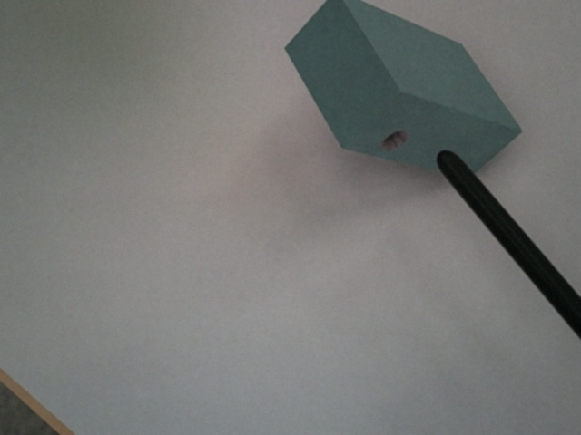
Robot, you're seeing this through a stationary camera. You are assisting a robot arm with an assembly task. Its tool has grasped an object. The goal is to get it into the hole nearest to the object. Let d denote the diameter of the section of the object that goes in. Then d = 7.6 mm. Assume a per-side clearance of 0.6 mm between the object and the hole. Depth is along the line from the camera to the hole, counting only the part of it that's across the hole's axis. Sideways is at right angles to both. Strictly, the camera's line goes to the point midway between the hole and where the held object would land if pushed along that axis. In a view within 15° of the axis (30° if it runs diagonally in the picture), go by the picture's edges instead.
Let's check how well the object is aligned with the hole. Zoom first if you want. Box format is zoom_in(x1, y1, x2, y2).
zoom_in(350, 60, 540, 250)
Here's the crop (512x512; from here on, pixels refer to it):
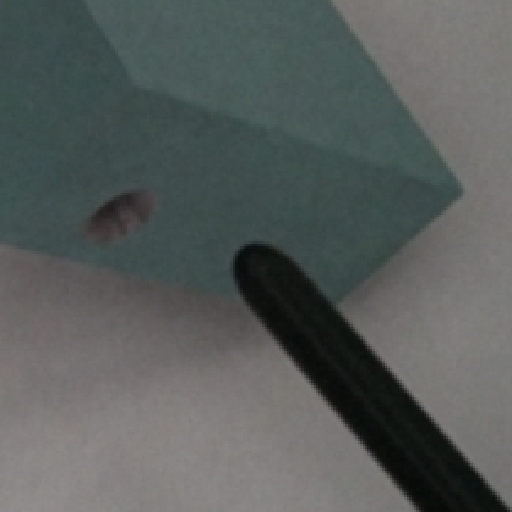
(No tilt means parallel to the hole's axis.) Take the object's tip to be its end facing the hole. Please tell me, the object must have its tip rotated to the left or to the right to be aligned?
To the right.
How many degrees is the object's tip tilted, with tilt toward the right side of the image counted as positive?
-7°
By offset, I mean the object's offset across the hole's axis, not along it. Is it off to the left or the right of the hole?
right
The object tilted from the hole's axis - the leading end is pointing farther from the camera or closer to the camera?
Farther
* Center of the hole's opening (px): (120, 216)
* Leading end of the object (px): (241, 249)
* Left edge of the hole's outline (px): (87, 237)
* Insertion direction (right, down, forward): [-0.40, -0.79, 0.47]
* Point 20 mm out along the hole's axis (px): (202, 350)
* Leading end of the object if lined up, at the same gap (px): (166, 291)
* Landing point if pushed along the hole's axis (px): (194, 175)
